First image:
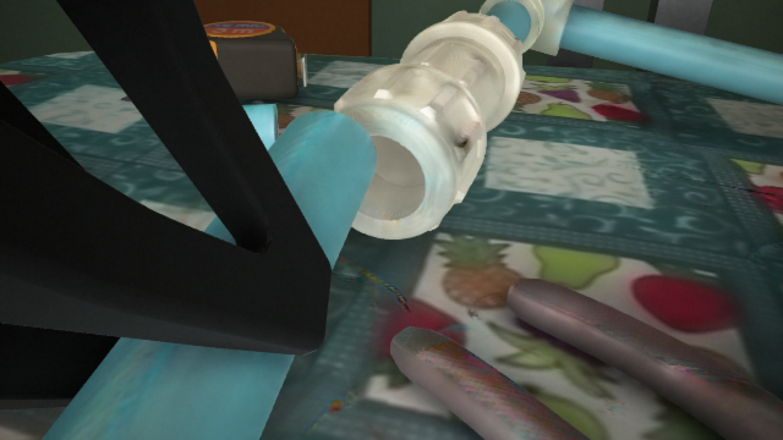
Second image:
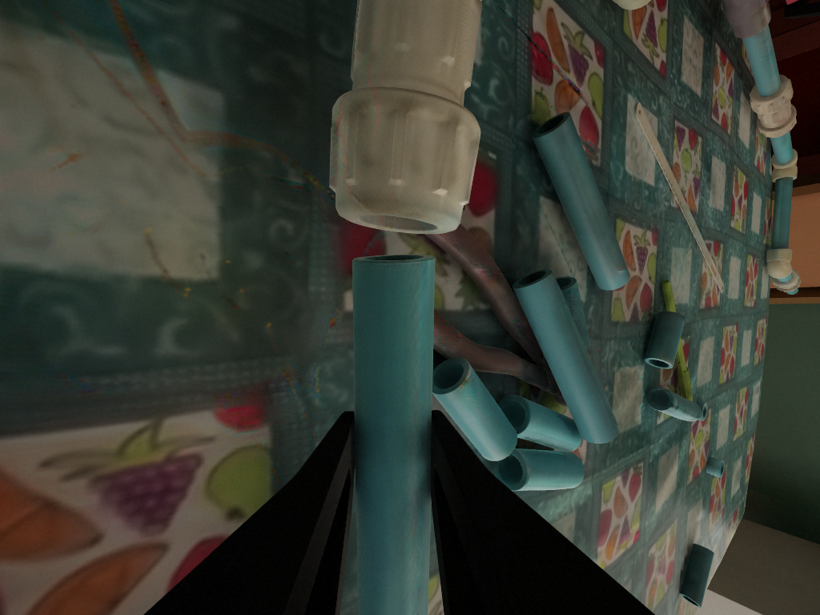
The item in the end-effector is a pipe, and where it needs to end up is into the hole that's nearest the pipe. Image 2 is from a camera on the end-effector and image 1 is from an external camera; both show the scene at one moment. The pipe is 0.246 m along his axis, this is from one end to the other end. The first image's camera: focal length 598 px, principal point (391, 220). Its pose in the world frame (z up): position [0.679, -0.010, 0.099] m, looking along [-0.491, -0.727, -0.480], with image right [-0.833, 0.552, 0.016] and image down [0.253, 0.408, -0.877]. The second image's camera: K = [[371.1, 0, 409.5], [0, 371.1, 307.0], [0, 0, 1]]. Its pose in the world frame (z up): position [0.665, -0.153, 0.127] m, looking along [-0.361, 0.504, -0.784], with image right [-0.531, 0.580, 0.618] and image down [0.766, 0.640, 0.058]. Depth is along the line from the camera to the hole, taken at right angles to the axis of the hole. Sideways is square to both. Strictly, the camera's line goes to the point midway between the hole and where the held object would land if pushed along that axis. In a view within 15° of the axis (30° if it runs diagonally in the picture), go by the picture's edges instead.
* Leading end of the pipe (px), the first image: (329, 153)
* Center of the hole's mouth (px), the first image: (378, 179)
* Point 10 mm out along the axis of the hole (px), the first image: (362, 199)
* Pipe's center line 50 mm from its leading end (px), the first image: (236, 310)
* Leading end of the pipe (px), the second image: (393, 255)
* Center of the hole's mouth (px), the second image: (398, 223)
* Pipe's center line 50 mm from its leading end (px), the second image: (392, 436)
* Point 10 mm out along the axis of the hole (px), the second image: (394, 259)
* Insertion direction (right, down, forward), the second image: [0.11, -0.99, -0.05]
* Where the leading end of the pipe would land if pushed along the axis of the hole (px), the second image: (398, 215)
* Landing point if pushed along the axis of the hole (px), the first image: (348, 136)
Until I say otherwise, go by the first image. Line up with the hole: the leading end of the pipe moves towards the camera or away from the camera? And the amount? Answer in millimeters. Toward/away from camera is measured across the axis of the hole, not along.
Away, 3 mm
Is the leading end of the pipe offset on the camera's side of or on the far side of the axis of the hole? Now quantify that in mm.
Camera's side, 3 mm
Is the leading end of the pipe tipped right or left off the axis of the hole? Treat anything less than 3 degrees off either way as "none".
Left
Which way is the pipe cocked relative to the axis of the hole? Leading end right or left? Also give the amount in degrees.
Left, 8 degrees
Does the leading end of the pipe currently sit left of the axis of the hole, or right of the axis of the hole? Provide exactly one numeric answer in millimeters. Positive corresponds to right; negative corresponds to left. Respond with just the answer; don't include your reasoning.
-12
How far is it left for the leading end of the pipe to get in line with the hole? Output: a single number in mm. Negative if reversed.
-12
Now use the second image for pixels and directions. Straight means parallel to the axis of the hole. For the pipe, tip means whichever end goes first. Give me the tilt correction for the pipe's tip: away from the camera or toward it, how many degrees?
Away from the camera, 7°
